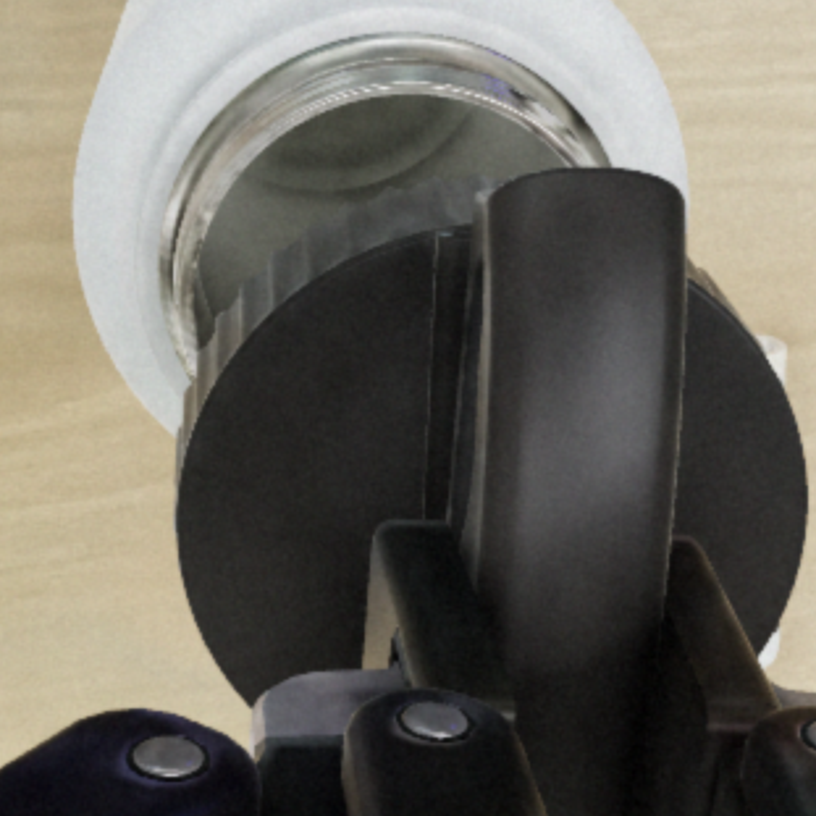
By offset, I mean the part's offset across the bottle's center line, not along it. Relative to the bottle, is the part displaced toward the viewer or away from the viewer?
Away from the viewer

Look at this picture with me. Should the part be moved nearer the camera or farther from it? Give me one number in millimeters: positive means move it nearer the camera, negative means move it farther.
+12 mm

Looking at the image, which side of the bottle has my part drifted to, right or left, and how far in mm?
Right, 2 mm

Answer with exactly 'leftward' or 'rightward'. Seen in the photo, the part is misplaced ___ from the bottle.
rightward
